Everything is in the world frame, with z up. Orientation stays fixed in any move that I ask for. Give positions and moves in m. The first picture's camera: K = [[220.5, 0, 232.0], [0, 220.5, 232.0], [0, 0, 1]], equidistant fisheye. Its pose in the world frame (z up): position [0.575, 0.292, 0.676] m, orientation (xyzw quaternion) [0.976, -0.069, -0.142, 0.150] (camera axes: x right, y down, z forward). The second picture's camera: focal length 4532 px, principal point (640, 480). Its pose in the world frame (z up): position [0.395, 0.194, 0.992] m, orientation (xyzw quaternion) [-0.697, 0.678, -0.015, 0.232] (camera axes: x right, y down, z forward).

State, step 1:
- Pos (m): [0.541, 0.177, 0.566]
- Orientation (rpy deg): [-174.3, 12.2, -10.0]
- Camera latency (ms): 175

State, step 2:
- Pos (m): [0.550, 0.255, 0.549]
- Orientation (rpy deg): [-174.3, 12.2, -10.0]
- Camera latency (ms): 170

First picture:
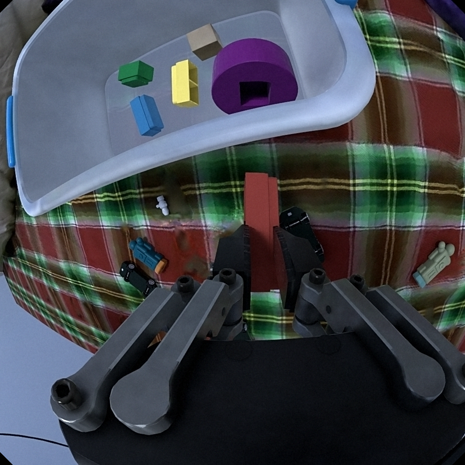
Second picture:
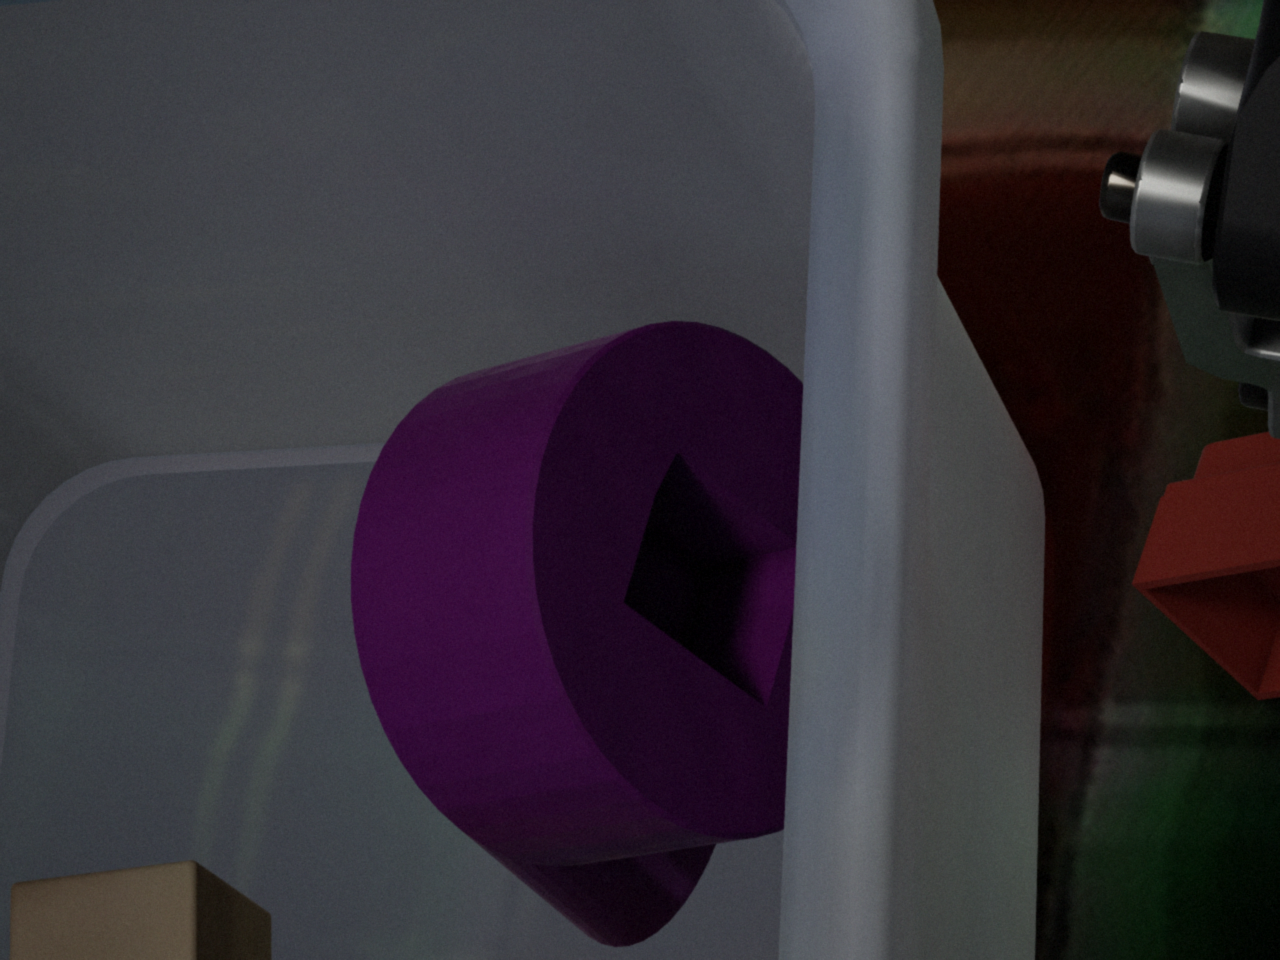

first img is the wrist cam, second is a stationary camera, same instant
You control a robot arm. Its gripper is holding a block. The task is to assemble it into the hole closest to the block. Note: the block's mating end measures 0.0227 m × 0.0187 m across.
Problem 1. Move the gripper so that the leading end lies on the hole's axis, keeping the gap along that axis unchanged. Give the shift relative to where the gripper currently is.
[0.005, 0.007, 0.013]
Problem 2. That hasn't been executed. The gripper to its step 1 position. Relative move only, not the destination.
[-0.009, -0.078, 0.017]
